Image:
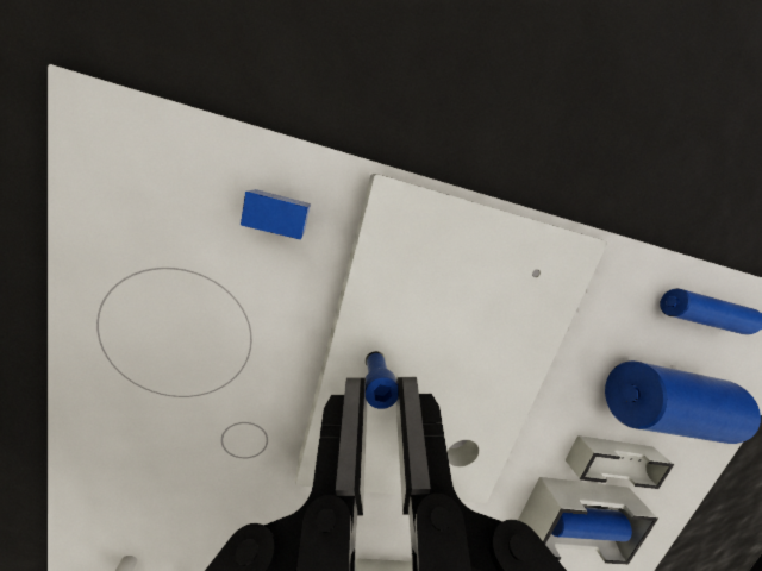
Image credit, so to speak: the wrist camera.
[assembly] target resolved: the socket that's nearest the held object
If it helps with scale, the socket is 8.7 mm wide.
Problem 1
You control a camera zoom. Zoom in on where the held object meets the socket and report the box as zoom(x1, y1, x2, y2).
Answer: zoom(310, 310, 430, 430)
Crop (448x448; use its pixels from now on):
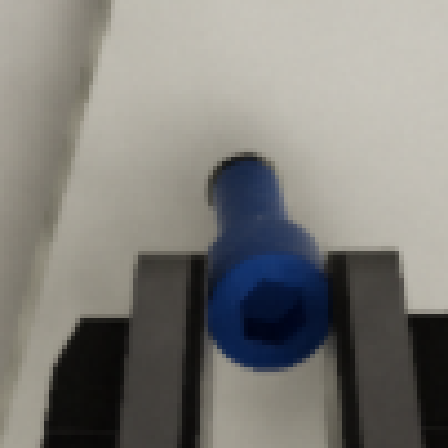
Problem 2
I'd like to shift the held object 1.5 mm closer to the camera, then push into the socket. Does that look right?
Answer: No. That move goes the wrong way. Tilt the held object's rear end 6.1° farther from the camera, pivoting on its leading end. Shift the held object 1.5 mm farther from the camera. Then push it straight in.
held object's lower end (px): (246, 190)
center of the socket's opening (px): (244, 189)
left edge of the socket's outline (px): (207, 198)
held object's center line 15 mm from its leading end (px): (259, 253)
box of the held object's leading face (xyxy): [212, 158, 280, 222]
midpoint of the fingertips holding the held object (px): (268, 369)
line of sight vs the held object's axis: 25.4°
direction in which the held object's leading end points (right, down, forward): [-0.10, -0.21, 0.97]
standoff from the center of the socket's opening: 2.8 mm
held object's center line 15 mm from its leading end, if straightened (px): (263, 267)
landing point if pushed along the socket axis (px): (243, 178)
